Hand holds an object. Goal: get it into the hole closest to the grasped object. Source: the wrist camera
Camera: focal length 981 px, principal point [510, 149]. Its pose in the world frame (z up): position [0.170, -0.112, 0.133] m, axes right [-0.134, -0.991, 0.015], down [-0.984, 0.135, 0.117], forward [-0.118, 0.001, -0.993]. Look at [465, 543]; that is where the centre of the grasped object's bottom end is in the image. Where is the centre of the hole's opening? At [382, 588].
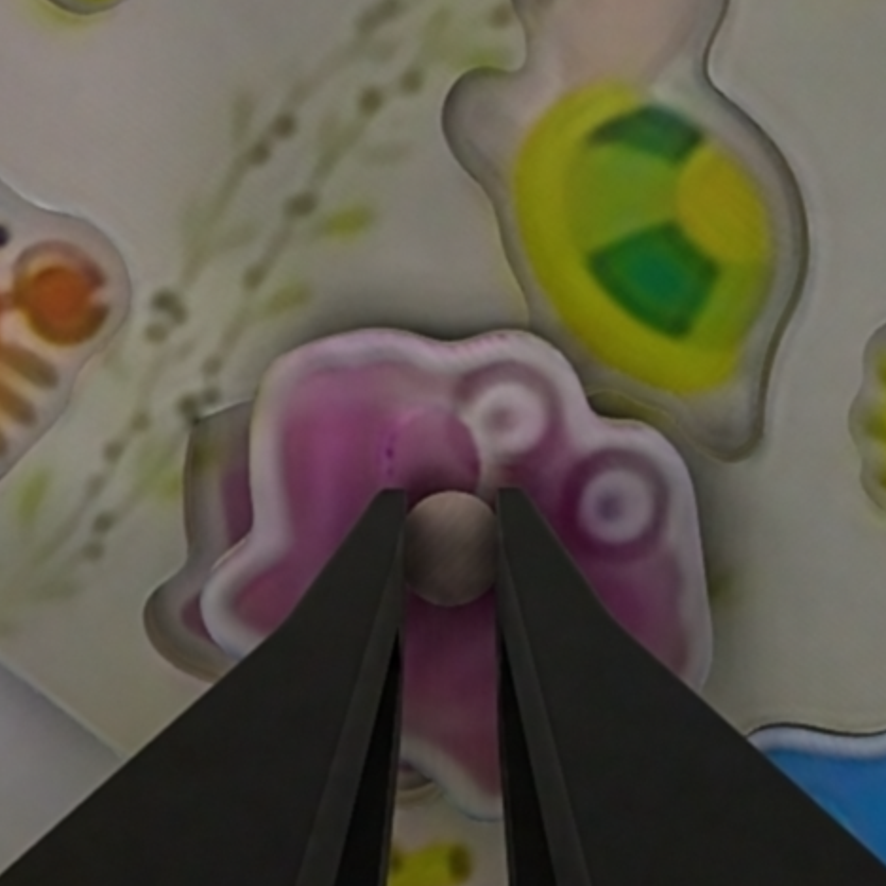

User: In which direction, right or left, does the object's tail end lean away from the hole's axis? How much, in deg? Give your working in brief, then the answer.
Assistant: Leading end at [465, 543]
10 mm back along its center line: [468, 573]
If it were straight, that would be at [463, 588]
The difference has a component of 3.2 px right
At about 8.7 px/mm, that's 3.2 / 8.7 = 0.4 mm
Its tail end leans asin(0.4 / 10) = 2° that way, so its leading end points left
So: right, 2 degrees
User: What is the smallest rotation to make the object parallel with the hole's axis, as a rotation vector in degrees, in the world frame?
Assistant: [-5, -9, 0]
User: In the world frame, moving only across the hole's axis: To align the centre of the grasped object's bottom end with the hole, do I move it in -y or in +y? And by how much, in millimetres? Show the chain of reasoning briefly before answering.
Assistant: Move right ≈ -9.9 mm, along [-0.27, -0.96, 0.00]
Move away from the camera ≈ 13.2 mm, along [-0.96, 0.27, 0.00]
y: -9.9 × -0.96 + 13.2 × 0.27 = 13.1 mm
So: +y, 13.1 mm
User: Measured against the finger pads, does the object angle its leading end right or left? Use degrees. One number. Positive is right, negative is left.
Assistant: -1
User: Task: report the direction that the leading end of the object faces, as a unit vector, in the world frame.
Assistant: [-0.16, 0.08, -0.98]
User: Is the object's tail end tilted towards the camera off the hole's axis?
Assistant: yes
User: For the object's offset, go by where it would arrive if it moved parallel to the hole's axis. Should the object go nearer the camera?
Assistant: No
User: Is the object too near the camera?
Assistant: Yes
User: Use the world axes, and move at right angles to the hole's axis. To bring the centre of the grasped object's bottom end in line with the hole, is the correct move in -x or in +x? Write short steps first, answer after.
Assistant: Move right ≈ -9.9 mm, along [-0.27, -0.96, 0.00]
Move away from the camera ≈ 13.2 mm, along [-0.96, 0.27, 0.00]
x: -9.9 × -0.27 + 13.2 × -0.96 = -10.0 mm
So: -x
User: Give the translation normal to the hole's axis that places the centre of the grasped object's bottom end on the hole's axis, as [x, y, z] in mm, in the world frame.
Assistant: [-10.1, 13.1, 0.0]
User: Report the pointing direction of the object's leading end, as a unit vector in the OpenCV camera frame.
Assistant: [-0.08, 0.05, 1.00]
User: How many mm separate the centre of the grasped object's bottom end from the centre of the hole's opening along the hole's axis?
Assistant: 9.9 mm
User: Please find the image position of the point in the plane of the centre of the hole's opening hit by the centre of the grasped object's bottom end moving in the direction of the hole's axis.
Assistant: [468, 505]
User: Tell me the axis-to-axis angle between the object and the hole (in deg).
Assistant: 10 degrees
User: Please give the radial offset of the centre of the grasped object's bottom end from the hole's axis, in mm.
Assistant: 16.5 mm
